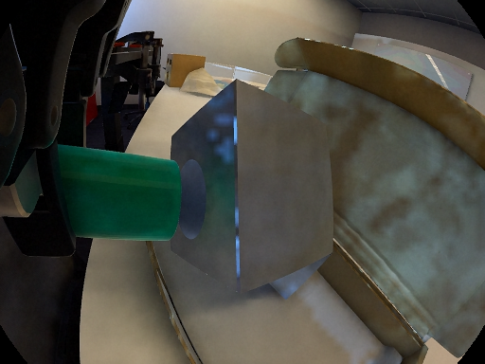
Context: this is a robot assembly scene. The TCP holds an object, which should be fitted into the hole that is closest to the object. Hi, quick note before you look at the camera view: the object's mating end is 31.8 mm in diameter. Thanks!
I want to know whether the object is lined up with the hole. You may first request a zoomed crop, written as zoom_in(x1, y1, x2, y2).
zoom_in(30, 110, 270, 350)
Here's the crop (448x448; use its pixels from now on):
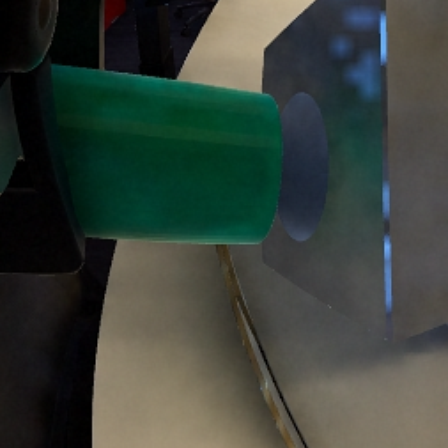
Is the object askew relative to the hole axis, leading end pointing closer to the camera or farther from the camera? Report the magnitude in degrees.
1.2° closer
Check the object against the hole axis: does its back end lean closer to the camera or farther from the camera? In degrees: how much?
1.2° farther
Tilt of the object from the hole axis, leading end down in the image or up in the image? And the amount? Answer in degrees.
3.5° down
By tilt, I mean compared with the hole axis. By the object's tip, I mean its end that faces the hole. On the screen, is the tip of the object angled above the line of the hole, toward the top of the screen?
No
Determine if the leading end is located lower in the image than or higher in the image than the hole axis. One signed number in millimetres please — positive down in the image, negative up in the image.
0.6
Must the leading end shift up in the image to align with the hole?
Yes
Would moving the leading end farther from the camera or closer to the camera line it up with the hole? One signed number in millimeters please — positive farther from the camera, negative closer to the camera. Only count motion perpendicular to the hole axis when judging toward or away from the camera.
-0.5
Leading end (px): [259, 169]
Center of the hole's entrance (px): [295, 167]
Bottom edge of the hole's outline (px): [296, 241]
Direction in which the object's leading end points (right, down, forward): [0.80, 0.11, 0.59]
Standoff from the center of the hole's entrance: 8.1 mm
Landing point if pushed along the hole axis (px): [294, 169]
